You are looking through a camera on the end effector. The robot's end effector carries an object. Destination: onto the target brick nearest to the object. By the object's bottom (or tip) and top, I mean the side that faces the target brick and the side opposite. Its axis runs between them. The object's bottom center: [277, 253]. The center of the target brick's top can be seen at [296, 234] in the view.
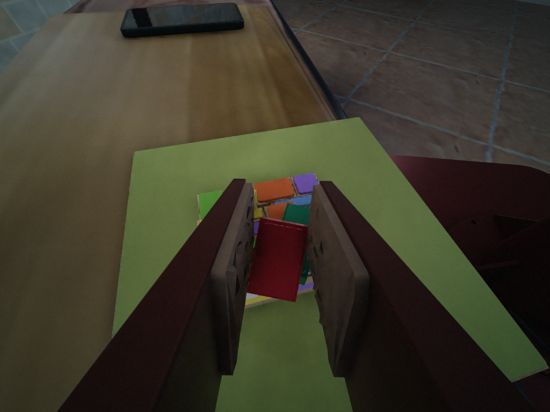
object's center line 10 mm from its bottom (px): [277, 260]
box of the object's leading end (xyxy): [249, 216, 306, 291]
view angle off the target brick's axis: 28 degrees
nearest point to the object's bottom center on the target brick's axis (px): [298, 224]
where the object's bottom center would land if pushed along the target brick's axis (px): [277, 262]
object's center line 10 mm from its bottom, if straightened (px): [278, 241]
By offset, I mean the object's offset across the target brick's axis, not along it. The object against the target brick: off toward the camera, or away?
toward the camera
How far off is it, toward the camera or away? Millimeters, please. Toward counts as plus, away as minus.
+13.2 mm
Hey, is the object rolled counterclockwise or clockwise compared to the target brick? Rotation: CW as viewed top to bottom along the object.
counterclockwise
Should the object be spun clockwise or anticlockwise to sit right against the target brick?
clockwise
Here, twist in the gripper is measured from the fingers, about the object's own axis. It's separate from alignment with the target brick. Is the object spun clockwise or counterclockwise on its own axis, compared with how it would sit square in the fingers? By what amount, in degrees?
clockwise, 9 degrees
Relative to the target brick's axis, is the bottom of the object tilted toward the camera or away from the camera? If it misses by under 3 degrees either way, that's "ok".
away
